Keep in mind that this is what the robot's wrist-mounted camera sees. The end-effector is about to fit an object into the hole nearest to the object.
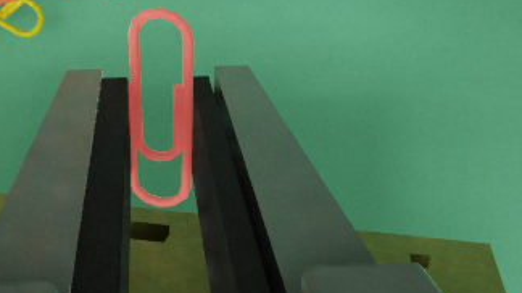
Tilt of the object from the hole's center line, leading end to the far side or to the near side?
Far side
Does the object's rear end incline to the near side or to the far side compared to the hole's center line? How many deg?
Near side, 5°
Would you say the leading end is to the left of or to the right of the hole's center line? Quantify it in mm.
Right, 4.0 mm
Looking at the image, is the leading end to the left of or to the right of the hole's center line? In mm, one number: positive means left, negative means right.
-4.0
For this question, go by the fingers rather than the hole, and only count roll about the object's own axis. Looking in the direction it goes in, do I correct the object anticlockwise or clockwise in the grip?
anticlockwise
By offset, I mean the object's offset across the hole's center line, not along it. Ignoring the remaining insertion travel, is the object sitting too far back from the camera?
No.
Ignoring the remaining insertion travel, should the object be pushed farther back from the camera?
Yes.
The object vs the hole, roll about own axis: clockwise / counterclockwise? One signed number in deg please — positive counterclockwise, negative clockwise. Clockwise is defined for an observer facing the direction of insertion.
-1
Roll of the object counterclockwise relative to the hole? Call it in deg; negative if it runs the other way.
-1
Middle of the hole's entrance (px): (130,229)
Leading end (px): (160,206)
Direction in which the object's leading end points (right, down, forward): [-0.02, 0.85, 0.52]
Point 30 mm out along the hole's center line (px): (120,19)
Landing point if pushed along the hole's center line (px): (160,243)
